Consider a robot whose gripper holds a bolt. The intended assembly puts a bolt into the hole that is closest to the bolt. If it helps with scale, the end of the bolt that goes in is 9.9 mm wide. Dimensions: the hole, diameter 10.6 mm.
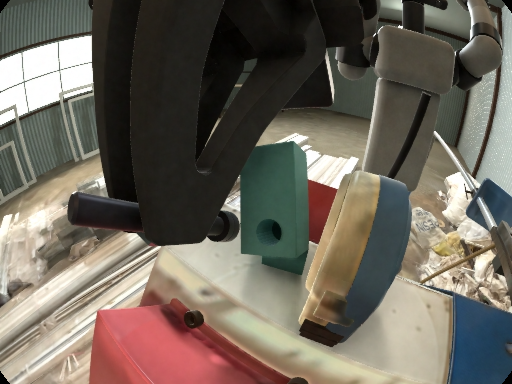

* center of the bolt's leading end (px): (227, 226)
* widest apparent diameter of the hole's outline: 28 px
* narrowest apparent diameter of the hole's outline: 25 px
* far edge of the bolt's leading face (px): (214, 228)
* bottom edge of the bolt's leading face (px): (228, 242)
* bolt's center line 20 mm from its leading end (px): (183, 222)
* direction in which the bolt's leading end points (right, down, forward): [0.43, 0.18, 0.88]
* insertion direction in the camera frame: [0.45, 0.08, 0.89]
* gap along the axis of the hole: 18.6 mm
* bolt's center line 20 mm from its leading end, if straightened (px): (182, 230)
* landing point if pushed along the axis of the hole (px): (253, 224)
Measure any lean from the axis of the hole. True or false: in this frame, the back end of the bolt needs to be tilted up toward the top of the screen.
False
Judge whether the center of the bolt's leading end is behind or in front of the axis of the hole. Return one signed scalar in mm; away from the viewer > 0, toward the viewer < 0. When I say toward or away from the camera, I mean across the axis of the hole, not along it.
5.9
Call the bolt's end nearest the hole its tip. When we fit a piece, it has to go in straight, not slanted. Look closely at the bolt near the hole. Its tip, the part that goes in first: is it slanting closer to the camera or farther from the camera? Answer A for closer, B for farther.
B
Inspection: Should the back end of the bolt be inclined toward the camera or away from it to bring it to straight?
The back end should be inclined 2° away from the camera.
